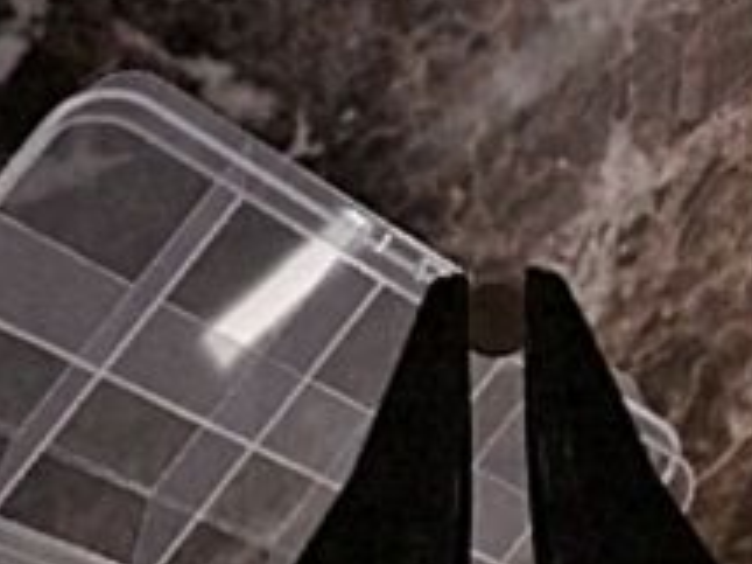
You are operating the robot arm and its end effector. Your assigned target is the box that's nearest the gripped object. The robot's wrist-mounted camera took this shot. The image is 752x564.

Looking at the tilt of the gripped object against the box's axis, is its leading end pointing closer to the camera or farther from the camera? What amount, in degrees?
Farther, 4.7°

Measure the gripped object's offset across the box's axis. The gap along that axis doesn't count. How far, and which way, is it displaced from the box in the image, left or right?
20 mm right

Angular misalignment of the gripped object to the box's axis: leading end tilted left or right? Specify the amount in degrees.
Right, 14.6°

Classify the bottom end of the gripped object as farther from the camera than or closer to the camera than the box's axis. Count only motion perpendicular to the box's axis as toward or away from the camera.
Closer

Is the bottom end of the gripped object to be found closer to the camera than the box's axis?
Yes

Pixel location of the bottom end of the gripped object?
(495, 302)

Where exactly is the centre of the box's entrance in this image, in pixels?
(384, 398)

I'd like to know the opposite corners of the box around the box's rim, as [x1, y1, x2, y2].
[257, 283, 503, 507]

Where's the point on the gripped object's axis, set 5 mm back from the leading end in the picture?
(495, 324)

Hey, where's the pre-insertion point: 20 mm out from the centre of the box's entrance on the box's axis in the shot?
(404, 522)

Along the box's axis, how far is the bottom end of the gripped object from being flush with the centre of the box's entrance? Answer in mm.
3 mm

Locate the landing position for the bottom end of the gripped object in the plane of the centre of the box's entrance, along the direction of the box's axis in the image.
(489, 288)

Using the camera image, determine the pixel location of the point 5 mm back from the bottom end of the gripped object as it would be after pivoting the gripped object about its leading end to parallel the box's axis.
(504, 324)
